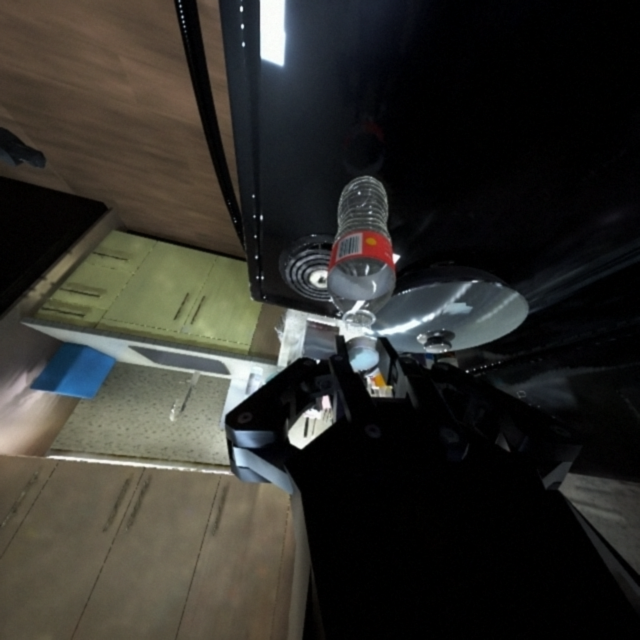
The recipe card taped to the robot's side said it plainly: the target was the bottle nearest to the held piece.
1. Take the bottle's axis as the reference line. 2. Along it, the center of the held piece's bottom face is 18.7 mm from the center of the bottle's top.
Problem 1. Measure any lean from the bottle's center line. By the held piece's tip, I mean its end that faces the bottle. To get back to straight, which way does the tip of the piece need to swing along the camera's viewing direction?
Toward the camera
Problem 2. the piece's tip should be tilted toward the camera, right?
yes
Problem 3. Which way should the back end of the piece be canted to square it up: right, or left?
It should be canted left.
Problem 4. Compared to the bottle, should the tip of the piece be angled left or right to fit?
Right.
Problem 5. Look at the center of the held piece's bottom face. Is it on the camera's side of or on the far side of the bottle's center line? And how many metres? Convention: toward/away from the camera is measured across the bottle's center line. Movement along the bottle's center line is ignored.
0.0025 m to the camera's side
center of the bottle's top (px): (358, 329)
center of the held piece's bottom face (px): (359, 348)
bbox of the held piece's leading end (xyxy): [342, 336, 377, 360]
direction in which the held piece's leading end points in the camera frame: [0.02, -0.63, 0.78]
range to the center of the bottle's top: 18.0 cm
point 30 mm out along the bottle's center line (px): (357, 363)
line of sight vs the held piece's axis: 47 degrees
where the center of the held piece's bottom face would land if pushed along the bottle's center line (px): (360, 328)
